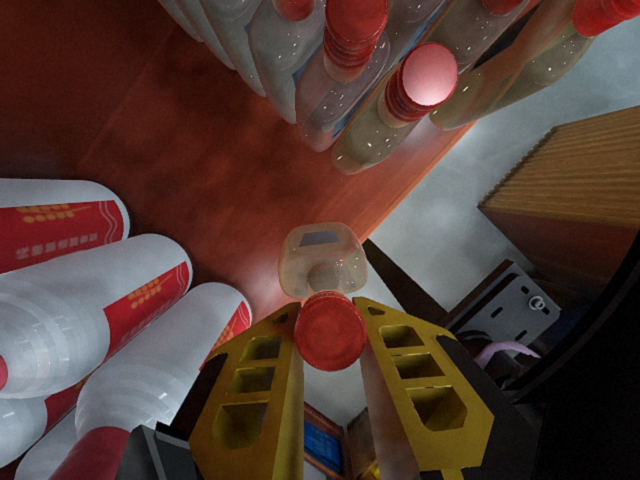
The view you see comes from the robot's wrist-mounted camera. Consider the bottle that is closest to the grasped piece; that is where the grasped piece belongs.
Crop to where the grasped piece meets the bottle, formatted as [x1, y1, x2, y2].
[230, 240, 420, 430]
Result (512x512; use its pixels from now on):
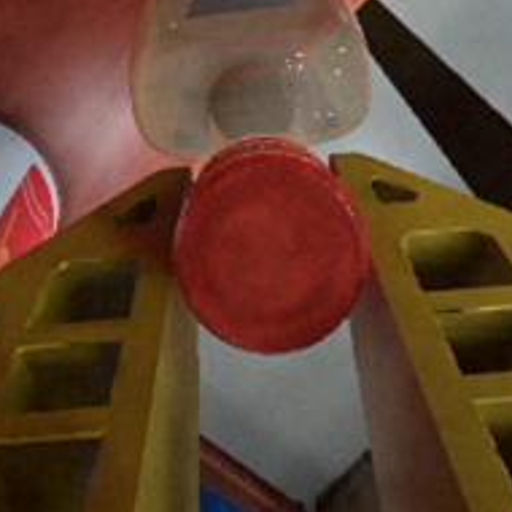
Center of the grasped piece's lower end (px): (263, 196)
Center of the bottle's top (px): (259, 169)
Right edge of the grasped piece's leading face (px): (325, 189)
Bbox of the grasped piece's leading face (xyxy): [200, 133, 325, 261]
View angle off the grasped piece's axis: 10°
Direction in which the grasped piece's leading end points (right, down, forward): [0.01, 0.11, 0.99]
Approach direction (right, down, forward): [-0.02, -0.21, 0.98]
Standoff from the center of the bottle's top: 6 mm
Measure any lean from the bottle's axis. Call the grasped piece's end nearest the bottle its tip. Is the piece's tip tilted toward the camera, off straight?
No.
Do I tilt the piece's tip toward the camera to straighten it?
Yes.
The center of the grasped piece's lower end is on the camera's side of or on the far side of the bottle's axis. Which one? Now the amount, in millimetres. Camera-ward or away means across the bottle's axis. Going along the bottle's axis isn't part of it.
2 mm to the far side
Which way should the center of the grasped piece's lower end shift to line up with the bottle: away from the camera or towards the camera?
Towards
